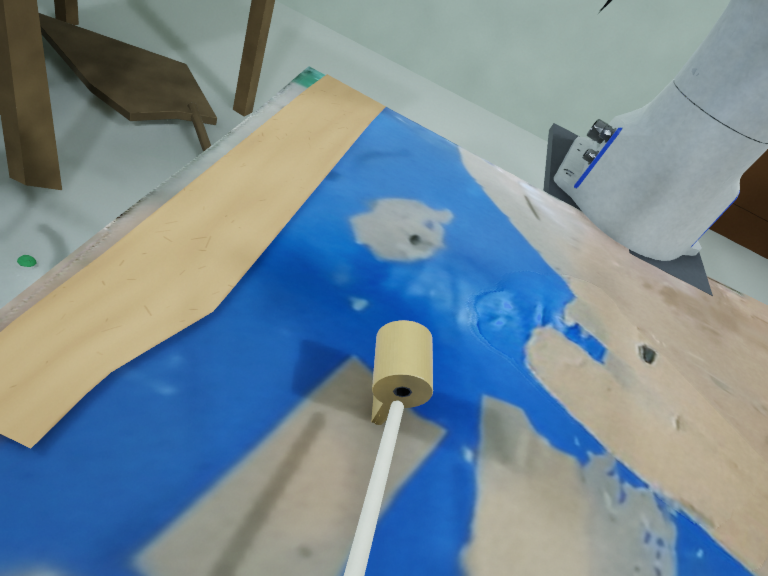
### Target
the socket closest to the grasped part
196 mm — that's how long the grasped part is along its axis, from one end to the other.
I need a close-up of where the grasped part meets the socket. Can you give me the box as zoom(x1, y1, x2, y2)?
zoom(350, 360, 460, 470)
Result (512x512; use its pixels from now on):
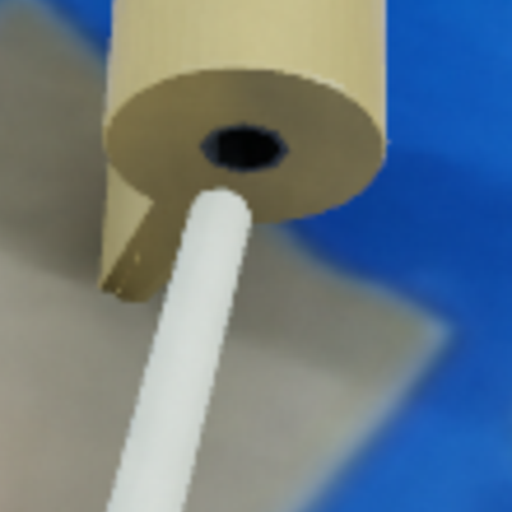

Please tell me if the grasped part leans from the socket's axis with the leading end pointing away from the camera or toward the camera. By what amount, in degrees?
away, 13°

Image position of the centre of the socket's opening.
(244, 148)

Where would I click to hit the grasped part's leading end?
(223, 204)

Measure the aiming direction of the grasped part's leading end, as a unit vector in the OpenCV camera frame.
[0.20, -0.52, 0.83]

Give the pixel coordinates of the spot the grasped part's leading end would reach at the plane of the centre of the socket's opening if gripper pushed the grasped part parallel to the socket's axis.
(225, 148)
